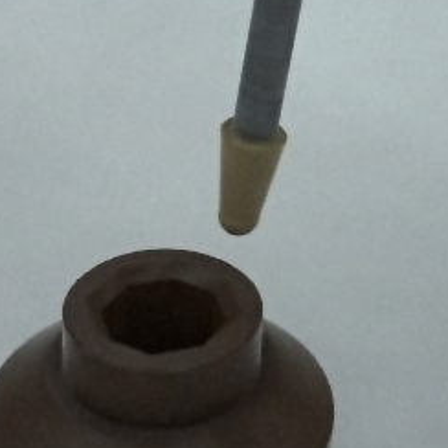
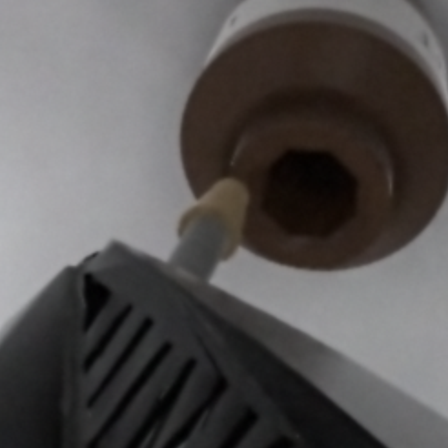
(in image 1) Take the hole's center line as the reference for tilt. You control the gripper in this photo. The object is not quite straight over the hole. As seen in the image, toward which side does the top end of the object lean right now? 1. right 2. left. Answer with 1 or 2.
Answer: 1
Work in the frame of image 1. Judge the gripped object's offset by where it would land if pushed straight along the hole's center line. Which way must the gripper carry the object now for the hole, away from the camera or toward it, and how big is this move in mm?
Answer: Toward the camera, 5.9 mm.
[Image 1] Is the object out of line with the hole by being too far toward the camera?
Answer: No
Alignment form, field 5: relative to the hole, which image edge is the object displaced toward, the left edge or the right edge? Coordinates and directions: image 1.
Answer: Right edge
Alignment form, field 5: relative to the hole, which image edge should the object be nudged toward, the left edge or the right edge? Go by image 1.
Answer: Left edge
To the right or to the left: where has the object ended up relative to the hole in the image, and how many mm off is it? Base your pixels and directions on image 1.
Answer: To the right, 7.7 mm
